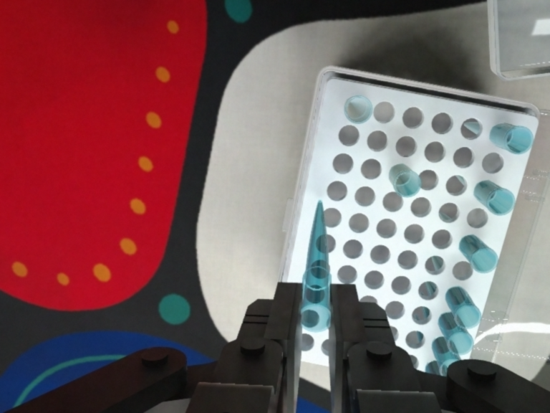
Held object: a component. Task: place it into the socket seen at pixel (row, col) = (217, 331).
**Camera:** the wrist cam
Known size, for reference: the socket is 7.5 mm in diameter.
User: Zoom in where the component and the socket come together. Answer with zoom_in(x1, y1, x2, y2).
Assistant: zoom_in(270, 140, 370, 240)
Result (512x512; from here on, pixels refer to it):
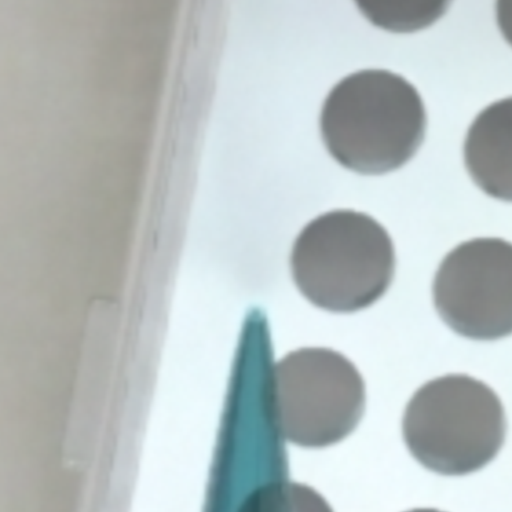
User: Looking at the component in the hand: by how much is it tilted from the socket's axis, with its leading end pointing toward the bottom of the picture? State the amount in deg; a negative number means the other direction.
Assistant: -12
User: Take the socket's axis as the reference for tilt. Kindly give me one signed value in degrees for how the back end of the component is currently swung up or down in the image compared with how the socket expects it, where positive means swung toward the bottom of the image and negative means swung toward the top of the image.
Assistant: +12°
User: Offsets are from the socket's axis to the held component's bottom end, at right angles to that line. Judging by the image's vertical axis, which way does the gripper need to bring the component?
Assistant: Down
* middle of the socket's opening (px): [314, 396]
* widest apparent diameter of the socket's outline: 102 px
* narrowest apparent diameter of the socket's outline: 98 px
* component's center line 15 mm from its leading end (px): [252, 407]
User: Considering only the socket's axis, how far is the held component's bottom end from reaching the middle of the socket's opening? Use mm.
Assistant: Can't tell exactly when looking along the axis: roughly 0 to 17 mm. A look from the side would help.
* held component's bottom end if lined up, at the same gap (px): [314, 405]
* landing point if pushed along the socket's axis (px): [255, 305]
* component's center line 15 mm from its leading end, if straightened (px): [256, 362]
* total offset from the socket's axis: 8 mm
